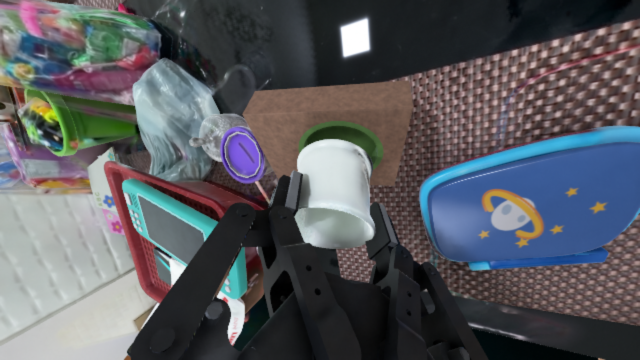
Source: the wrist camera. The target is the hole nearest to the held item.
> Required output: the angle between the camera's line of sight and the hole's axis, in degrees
48 degrees
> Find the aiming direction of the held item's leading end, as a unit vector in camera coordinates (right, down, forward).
[0.14, -0.78, 0.61]
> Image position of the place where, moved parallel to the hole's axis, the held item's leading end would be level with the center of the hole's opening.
(336,153)
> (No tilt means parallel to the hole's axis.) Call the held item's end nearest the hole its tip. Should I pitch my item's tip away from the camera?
No.
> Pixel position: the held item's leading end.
(334,166)
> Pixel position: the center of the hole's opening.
(339,154)
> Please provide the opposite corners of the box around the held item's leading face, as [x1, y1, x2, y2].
[298, 138, 372, 188]
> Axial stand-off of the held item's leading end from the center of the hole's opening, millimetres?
15.1 mm
